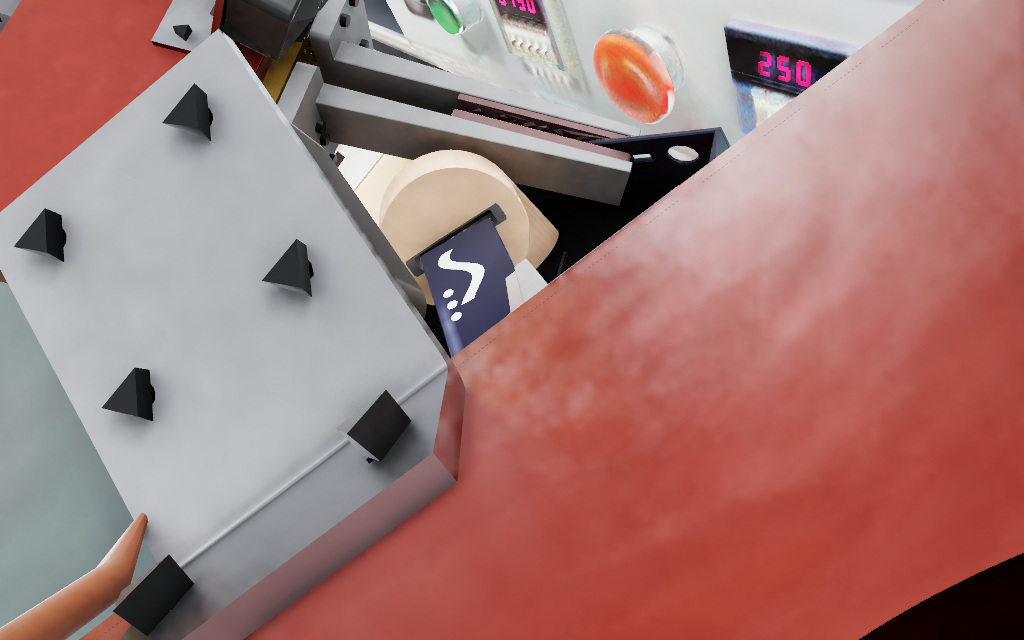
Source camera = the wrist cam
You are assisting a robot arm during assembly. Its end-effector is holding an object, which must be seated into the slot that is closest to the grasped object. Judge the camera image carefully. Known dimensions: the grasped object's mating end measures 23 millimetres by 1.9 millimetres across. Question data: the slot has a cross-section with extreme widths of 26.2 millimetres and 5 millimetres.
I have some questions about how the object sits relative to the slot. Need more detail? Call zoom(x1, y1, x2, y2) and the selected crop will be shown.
zoom(350, 100, 570, 320)
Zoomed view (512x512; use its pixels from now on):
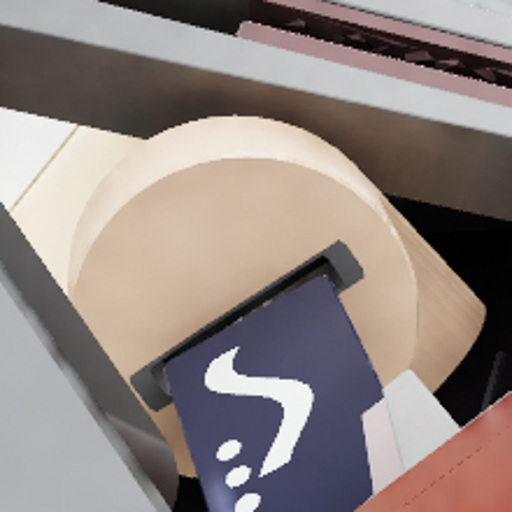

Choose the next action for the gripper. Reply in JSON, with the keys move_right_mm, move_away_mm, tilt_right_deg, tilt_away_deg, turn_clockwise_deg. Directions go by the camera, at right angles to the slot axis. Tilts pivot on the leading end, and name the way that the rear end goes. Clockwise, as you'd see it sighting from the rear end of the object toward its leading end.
{"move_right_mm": -0.1, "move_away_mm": 2.0, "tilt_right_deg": -5, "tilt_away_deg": -12, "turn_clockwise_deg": -4}
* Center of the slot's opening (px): (246, 326)
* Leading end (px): (246, 322)
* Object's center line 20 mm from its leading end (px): (283, 415)
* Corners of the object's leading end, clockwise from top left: (160, 364), (325, 269), (332, 280), (167, 374)
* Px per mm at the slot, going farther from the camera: 7.6
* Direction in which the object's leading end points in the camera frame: [-0.27, -0.60, 0.76]
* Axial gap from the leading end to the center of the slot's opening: 3.7 mm
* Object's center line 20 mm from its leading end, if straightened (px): (260, 386)
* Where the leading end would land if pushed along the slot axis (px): (243, 311)
